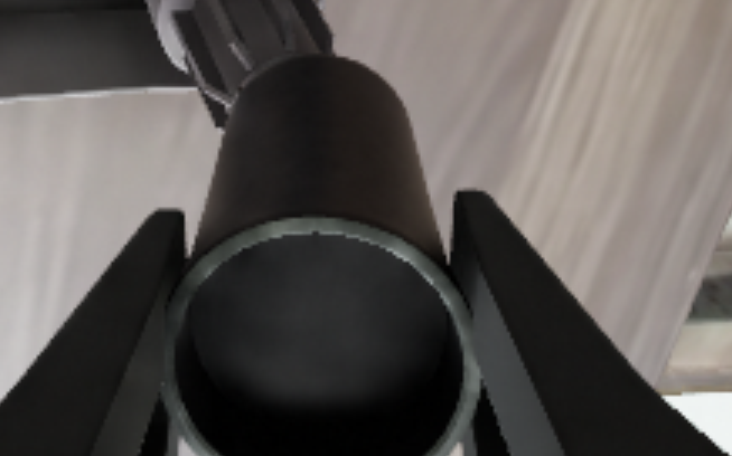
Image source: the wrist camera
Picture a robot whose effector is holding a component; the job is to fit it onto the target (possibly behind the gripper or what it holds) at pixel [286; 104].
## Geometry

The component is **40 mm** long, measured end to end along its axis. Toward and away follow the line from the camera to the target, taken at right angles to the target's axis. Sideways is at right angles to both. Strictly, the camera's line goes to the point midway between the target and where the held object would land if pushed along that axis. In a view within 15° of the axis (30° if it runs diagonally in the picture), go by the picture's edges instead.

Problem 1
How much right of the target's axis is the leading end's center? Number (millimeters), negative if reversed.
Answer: +1.6
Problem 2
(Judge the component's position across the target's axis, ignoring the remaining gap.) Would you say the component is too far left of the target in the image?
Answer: No
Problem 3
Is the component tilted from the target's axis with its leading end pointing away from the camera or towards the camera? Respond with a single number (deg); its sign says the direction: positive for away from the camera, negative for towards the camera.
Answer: +19
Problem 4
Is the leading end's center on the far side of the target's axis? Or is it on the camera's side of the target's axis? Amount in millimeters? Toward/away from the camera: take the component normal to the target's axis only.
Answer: far side, 1.6 mm
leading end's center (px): [318, 136]
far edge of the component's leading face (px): [353, 216]
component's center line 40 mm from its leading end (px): [317, 368]
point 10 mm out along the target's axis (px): [313, 156]
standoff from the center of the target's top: 5.9 mm
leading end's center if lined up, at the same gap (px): [302, 134]
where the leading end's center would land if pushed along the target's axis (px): [302, 107]
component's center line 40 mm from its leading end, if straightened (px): [475, 424]
